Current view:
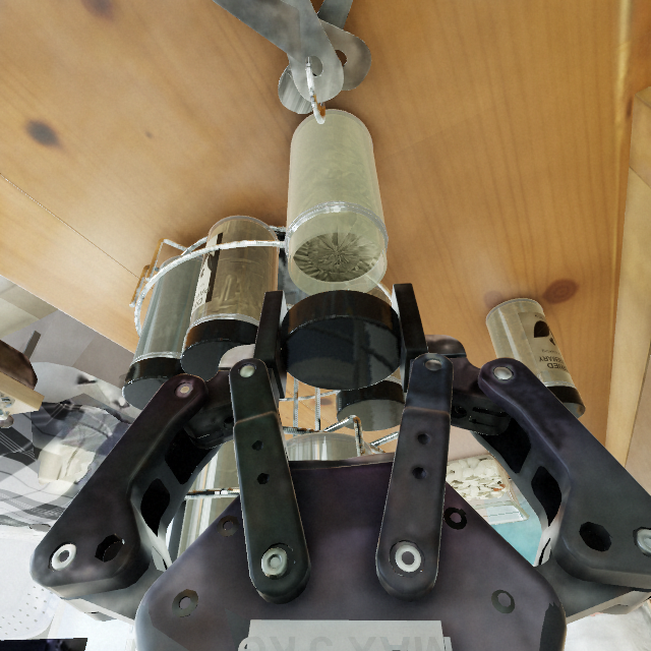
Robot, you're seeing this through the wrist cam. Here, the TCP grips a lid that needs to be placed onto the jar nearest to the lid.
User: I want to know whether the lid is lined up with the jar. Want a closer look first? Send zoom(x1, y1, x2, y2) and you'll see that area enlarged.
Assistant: zoom(250, 190, 490, 430)
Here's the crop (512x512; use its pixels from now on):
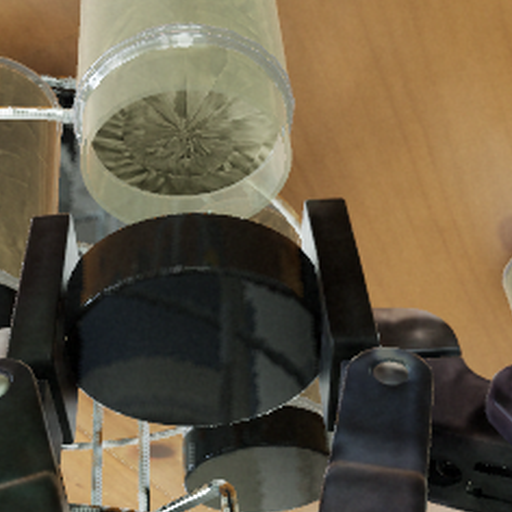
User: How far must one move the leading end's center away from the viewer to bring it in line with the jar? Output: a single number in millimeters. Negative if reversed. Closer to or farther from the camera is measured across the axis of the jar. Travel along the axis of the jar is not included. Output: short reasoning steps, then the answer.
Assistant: Leading end at (193, 302), jar at (186, 166)
Gap along the axis ≈ 27.6 mm
Pushed straight on, it lands at (187, 187)
Its miss has a component of 21.0 px away from the viewer
Scale that way ≈ 3.6 px/mm
Offset = 21.0 / 3.6 = 5.8 mm
Answer: -5.8
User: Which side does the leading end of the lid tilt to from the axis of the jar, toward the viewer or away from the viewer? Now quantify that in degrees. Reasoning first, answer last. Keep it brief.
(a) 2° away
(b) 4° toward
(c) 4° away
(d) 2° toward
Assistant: Leading end at (193, 302)
10 mm back along its center line: (194, 347)
If it were straight, that would be at (195, 349)
The difference has a component of 2.1 px toward the viewer
At about 3.17 px/mm, that's 2.1 / 3.17 = 0.7 mm
Its tail end leans asin(0.7 / 10) = 4° that way, so its leading end points away from the viewer
Answer: c
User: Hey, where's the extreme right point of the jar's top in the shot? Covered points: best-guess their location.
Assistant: (292, 160)
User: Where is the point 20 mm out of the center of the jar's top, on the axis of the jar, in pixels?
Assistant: (190, 248)
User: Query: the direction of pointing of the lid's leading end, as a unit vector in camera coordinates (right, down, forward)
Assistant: [0.00, -0.76, 0.65]
